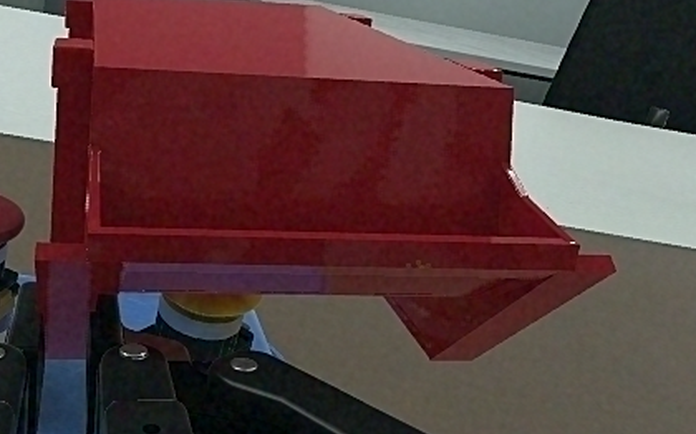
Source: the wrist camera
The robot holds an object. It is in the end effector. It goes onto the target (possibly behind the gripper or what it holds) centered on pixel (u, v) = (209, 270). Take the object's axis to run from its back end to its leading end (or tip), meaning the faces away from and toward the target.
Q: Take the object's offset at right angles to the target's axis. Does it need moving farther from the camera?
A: Yes.

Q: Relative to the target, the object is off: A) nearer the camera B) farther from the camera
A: A

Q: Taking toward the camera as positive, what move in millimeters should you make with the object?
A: -2.2 mm

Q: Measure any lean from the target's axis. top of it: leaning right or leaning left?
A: left

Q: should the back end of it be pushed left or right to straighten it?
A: right
